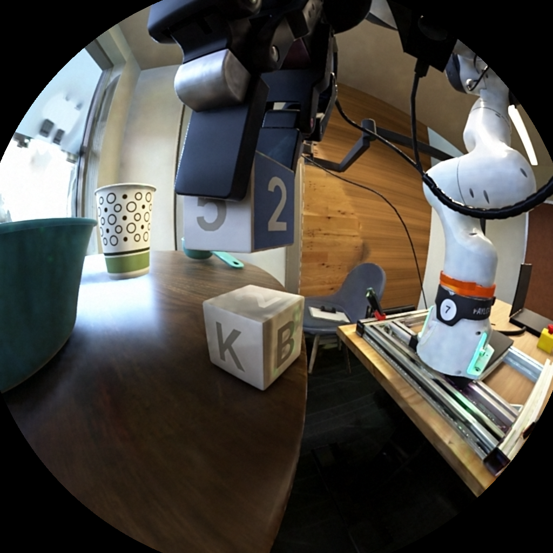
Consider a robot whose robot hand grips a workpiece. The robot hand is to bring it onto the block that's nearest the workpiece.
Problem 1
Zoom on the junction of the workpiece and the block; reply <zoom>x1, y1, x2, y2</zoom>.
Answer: <zoom>110, 140, 350, 380</zoom>
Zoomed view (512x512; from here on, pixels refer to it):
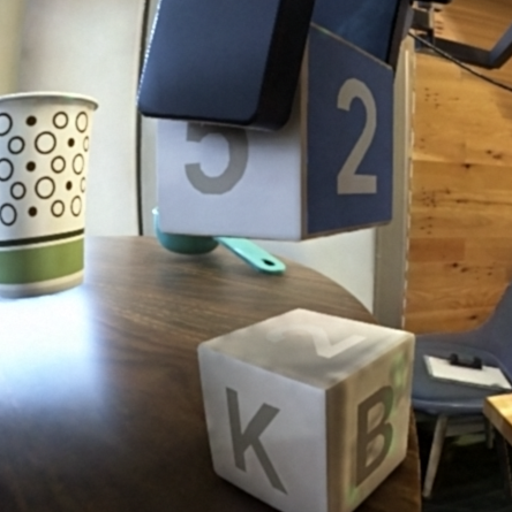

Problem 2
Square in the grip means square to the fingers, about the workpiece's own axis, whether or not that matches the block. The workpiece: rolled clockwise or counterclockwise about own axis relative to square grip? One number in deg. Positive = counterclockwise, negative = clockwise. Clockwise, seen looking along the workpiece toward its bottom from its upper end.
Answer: -6.5

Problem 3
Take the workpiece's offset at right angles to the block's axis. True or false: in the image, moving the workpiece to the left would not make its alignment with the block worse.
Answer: False

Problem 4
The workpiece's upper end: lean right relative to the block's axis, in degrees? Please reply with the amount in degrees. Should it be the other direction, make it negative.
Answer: -0.5

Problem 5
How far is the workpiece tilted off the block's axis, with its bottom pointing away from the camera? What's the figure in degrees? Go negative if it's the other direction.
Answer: -0.4

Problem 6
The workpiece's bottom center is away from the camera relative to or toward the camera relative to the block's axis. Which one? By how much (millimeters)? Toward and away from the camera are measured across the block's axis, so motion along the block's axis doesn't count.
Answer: toward, 0.7 mm

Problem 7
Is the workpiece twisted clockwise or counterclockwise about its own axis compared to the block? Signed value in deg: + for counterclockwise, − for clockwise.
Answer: 5.2

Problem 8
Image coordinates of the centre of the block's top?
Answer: x=308, y=338

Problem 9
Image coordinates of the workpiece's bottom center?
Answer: x=279, y=228

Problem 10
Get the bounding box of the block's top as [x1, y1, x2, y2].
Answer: [194, 306, 417, 389]

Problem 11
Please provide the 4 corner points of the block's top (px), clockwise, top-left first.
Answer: x=194, y=342, x=298, y=306, x=417, y=331, x=326, y=389

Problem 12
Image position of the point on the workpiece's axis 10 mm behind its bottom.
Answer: x=278, y=169

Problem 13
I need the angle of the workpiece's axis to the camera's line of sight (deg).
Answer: 84.4 degrees

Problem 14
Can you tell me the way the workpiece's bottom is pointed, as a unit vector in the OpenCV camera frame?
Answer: [-0.01, 0.97, 0.24]

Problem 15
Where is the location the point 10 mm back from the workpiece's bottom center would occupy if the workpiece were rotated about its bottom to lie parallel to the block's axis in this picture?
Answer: x=279, y=169

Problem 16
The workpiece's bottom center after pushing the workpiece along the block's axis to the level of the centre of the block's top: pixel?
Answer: x=281, y=340
